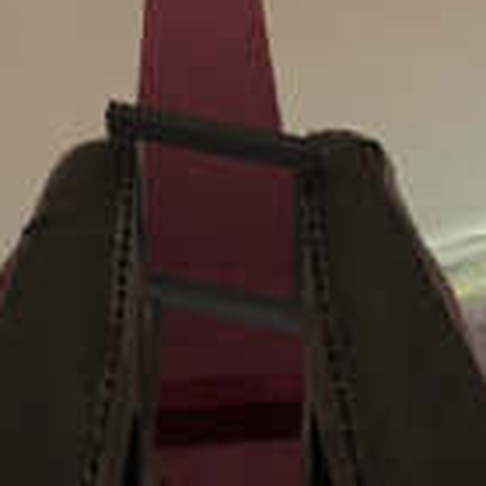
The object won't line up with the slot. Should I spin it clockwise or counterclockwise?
Spin it 16° counterclockwise.

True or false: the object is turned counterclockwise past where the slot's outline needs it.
False

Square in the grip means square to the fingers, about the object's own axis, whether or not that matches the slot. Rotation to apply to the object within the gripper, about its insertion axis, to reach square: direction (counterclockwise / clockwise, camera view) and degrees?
counterclockwise, 14°

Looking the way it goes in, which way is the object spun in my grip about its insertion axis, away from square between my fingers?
Clockwise

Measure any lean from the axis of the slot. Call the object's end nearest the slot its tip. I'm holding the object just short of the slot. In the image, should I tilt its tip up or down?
Up

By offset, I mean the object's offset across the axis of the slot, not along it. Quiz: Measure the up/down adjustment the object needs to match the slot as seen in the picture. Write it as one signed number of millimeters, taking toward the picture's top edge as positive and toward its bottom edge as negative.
-1.9 mm
